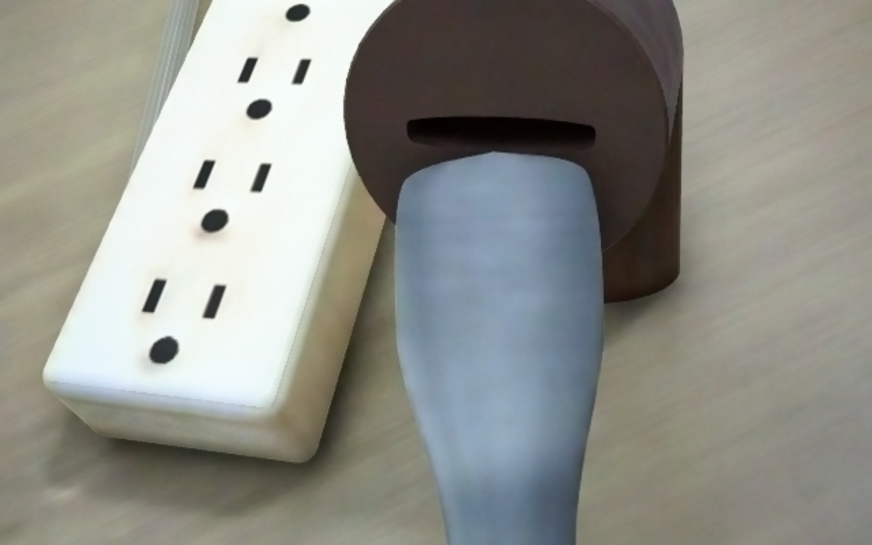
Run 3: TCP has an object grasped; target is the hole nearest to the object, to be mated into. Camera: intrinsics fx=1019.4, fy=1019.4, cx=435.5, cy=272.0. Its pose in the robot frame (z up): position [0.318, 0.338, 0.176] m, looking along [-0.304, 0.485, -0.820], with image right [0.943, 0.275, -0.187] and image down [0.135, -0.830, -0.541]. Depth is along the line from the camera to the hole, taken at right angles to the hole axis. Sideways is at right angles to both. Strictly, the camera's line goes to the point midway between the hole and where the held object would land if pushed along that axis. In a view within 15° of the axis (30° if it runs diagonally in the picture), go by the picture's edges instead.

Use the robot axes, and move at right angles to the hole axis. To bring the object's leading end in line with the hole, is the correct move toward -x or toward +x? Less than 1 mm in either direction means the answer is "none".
-x

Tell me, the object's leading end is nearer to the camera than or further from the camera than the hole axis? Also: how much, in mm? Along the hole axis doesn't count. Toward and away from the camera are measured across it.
nearer, 2.6 mm

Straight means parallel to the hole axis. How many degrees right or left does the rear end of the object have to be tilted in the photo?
12° left.

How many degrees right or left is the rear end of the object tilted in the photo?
12° right.

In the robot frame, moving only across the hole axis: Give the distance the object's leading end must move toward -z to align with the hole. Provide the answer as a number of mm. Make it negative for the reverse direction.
1.8

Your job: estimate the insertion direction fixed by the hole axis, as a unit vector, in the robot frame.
[-0.07, 0.90, -0.43]

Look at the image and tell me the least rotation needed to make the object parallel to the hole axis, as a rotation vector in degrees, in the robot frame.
[-2, -6, -11]

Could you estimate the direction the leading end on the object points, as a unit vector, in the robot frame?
[-0.29, 0.87, -0.39]

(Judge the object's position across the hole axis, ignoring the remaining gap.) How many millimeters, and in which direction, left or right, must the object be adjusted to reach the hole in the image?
0.8 mm, left

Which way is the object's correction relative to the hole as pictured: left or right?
Left
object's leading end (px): (495, 157)
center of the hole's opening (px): (499, 135)
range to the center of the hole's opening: 13.9 cm
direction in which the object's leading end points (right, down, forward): [0.04, -0.55, 0.83]
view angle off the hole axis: 27°
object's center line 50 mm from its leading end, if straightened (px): (370, 410)
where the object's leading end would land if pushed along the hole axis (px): (512, 122)
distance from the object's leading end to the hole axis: 2.8 mm
